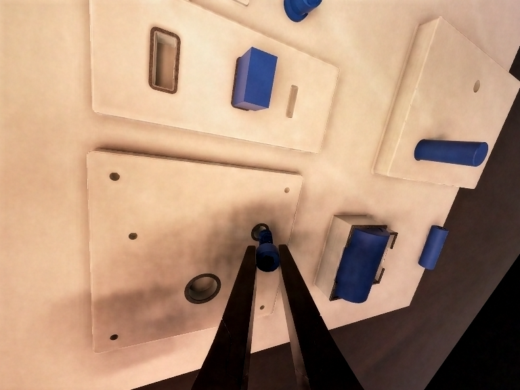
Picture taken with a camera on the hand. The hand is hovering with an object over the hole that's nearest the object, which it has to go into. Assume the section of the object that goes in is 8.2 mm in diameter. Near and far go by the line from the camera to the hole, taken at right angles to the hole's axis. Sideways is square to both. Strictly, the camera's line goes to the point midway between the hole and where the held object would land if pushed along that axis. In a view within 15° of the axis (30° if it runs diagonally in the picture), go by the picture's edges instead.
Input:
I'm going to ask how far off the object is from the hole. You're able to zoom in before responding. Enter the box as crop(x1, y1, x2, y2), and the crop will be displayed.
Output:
crop(210, 200, 310, 300)
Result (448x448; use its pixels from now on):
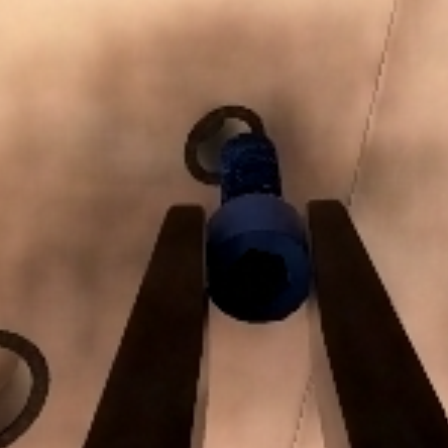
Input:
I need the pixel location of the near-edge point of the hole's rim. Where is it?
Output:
x=208, y=127
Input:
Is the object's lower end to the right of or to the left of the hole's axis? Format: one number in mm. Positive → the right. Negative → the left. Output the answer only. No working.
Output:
+1.4
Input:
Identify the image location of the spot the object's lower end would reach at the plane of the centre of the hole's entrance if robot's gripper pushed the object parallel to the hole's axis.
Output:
x=242, y=150
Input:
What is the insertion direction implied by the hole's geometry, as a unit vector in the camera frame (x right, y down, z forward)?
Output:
[-0.39, -0.29, 0.87]
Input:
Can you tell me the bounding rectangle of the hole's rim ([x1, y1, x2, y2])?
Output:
[196, 118, 253, 174]
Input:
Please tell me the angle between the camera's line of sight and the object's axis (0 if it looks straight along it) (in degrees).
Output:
29 degrees
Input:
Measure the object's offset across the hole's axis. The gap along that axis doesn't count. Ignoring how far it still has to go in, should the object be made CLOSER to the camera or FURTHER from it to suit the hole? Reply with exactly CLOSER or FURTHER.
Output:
CLOSER
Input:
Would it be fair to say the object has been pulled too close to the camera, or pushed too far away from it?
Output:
pushed
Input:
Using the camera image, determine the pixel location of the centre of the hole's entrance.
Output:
x=225, y=146
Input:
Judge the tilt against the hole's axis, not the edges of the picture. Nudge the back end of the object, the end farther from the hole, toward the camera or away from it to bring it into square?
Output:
Away from it
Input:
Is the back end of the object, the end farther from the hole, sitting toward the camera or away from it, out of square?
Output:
Toward the camera
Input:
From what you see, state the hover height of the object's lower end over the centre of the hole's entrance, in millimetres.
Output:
2.1 mm
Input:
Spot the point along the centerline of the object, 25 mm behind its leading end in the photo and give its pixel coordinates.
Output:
x=258, y=264
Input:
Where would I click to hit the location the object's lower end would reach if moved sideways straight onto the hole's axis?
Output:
x=231, y=152
